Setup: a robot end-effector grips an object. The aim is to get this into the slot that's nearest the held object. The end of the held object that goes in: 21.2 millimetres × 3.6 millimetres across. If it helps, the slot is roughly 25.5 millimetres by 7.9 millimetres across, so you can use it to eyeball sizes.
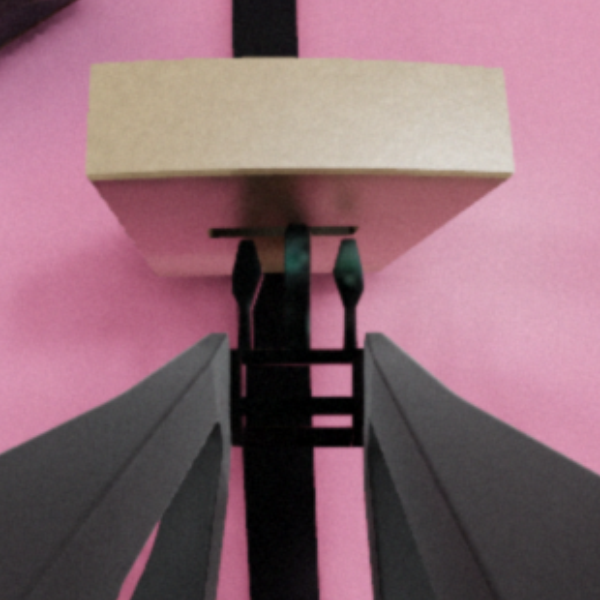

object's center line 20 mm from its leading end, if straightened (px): (302,348)
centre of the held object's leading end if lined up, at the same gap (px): (282,232)
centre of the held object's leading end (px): (297,225)

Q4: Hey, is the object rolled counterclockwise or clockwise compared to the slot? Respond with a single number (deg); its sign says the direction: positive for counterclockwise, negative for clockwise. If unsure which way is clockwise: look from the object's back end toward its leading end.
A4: 9

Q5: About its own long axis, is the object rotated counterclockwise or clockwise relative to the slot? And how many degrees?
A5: 9° counterclockwise
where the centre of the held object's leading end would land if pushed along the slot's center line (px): (297,224)

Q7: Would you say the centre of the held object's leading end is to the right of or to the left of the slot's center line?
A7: right

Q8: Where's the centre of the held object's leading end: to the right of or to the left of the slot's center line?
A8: right

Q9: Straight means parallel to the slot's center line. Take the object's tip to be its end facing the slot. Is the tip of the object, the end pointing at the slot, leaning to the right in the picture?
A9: Yes

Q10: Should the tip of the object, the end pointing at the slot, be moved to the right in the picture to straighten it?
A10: No

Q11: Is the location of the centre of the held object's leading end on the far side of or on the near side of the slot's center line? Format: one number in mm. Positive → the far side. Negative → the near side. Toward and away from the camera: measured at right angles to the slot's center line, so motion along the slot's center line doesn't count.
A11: -5.2

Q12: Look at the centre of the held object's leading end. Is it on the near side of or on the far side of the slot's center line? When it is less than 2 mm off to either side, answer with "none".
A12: near side
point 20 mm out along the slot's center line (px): (286,349)
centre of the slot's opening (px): (282,231)

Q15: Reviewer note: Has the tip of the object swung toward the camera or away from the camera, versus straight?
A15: The tip has swung 3° away from the camera.

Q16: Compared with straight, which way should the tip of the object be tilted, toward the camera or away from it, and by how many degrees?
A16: Toward the camera, 3°
